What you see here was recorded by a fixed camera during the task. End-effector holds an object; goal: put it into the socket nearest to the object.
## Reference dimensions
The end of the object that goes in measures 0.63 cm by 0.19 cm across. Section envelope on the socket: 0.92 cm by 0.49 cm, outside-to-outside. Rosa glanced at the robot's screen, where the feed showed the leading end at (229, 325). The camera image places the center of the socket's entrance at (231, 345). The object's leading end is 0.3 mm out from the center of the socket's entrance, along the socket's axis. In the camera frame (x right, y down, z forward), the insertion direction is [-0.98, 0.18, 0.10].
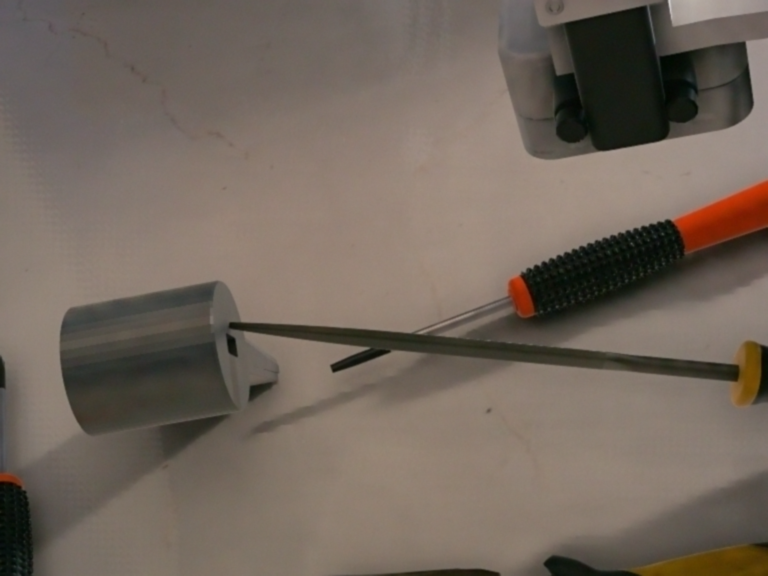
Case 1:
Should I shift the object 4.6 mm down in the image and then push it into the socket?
Not yet. Tilt the object's back end 15° up in the image, pivoting on its leading end. Twist it 13° counterclockwise, as seen from its back end. Then make that move, and guide it straight in.

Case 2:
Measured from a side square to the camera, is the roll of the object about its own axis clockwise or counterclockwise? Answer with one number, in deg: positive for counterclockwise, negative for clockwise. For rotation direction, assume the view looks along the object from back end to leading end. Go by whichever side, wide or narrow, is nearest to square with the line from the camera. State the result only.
-20

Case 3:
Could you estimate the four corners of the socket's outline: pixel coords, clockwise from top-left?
(225, 332), (235, 337), (238, 358), (228, 353)

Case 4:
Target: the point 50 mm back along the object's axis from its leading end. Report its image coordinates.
(446, 346)

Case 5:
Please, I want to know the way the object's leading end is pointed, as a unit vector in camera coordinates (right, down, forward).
[-0.99, -0.09, 0.08]

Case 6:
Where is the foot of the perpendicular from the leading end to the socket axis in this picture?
(233, 345)

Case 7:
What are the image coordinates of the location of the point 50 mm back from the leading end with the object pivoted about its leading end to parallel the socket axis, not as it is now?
(443, 287)
